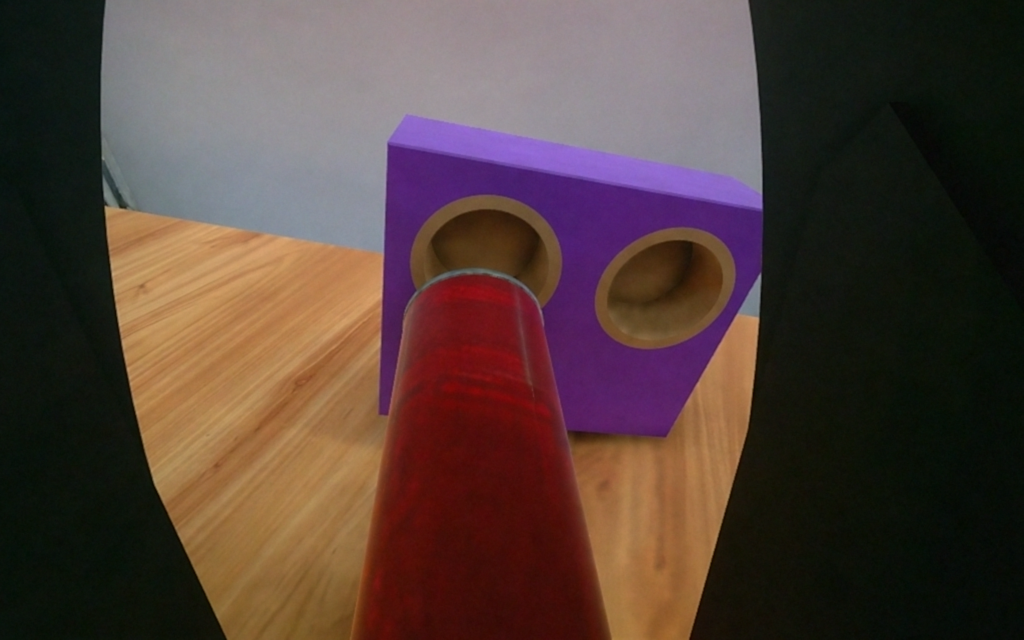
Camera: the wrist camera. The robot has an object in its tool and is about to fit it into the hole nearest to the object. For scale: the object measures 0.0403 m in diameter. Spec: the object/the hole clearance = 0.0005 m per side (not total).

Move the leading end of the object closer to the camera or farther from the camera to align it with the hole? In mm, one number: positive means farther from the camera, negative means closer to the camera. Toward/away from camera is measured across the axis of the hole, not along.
-5.8

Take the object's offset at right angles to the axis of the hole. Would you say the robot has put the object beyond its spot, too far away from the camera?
Yes

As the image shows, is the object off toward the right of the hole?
No

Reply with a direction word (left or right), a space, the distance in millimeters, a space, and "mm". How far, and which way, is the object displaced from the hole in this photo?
left 4.4 mm

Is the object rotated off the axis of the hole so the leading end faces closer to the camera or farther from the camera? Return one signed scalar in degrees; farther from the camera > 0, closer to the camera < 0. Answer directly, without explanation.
-4

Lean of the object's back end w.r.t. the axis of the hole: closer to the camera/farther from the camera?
farther
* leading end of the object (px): [474, 326]
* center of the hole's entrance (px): [487, 269]
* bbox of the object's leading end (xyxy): [404, 267, 542, 375]
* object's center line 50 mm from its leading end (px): [478, 482]
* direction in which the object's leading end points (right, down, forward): [-0.08, -0.62, 0.78]
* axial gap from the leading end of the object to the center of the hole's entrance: 24.5 mm
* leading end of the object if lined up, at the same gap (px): [489, 309]
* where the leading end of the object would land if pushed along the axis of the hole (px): [474, 284]
